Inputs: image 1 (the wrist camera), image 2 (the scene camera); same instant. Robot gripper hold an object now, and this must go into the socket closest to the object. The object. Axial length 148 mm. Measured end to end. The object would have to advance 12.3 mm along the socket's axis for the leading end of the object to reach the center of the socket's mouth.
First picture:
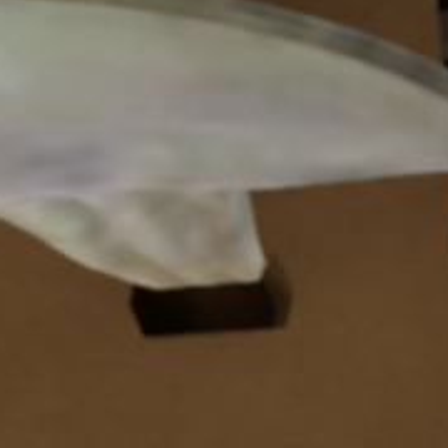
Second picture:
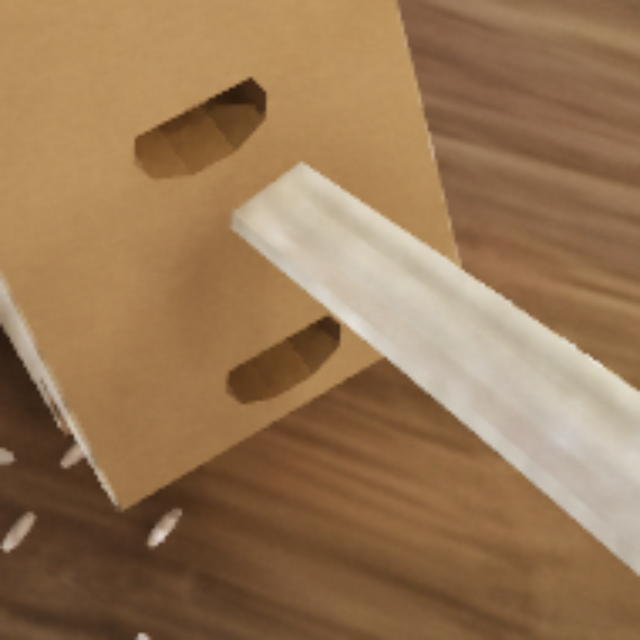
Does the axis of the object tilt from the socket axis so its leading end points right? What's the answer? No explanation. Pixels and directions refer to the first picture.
yes
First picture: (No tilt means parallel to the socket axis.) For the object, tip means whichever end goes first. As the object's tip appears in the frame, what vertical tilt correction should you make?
Tip tilted down
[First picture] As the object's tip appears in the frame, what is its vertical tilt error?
Tip tilted up
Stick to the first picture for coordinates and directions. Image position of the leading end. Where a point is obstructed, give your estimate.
(208, 266)
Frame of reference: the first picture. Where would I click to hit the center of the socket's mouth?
(210, 284)
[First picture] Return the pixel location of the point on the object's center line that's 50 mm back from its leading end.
(156, 229)
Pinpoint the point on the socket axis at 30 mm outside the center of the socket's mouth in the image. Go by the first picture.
(253, 222)
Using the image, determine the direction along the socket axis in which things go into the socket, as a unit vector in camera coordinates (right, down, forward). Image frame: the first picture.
[-0.15, 0.16, 0.98]
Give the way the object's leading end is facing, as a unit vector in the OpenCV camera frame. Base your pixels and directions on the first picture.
[0.03, 0.04, 1.00]
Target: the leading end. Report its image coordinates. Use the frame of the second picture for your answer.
(271, 198)
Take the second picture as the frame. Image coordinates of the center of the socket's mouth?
(204, 135)
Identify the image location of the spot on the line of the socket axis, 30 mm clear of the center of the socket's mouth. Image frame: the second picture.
(341, 324)
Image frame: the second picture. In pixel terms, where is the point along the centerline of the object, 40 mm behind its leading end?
(536, 397)
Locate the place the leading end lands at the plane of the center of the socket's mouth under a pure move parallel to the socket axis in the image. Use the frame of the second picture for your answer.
(217, 126)
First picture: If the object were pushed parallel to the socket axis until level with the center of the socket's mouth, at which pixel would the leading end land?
(193, 288)
